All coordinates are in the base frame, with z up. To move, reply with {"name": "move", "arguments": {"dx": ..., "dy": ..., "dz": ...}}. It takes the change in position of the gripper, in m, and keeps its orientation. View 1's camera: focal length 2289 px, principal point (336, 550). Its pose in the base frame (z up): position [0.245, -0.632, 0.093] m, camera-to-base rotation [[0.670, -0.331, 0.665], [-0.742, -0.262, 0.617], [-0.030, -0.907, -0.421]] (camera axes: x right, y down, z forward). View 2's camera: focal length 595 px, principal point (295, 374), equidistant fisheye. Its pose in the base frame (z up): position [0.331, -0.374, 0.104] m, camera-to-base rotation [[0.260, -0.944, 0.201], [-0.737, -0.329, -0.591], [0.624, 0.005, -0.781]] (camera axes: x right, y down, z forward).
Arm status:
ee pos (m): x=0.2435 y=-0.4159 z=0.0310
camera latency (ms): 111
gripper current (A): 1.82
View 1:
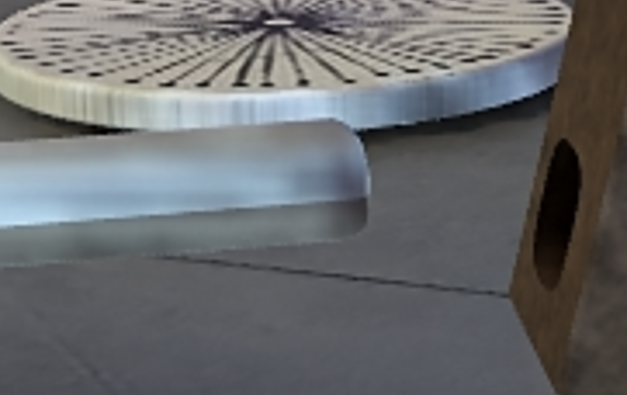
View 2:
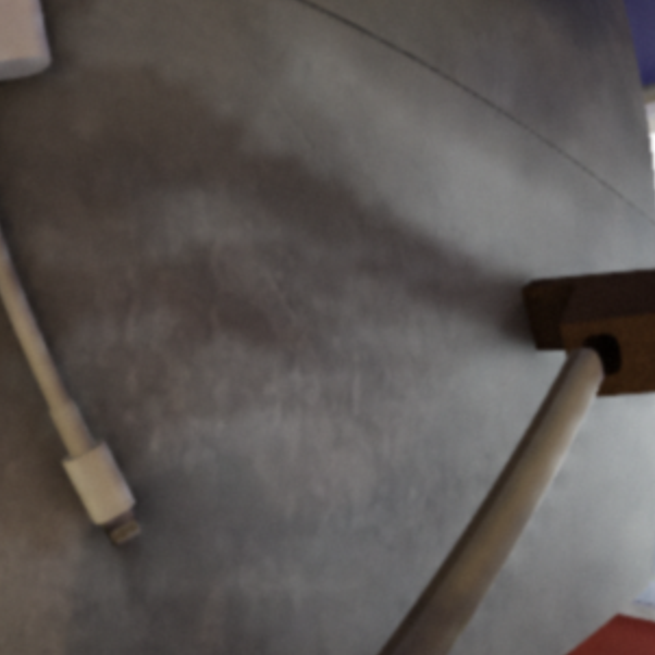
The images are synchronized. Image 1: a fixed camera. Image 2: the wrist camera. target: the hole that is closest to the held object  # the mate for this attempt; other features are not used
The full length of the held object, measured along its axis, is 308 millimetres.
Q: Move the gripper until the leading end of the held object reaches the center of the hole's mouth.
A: {"name": "move", "arguments": {"dx": 0.0077, "dy": -0.0144, "dz": -0.0025}}
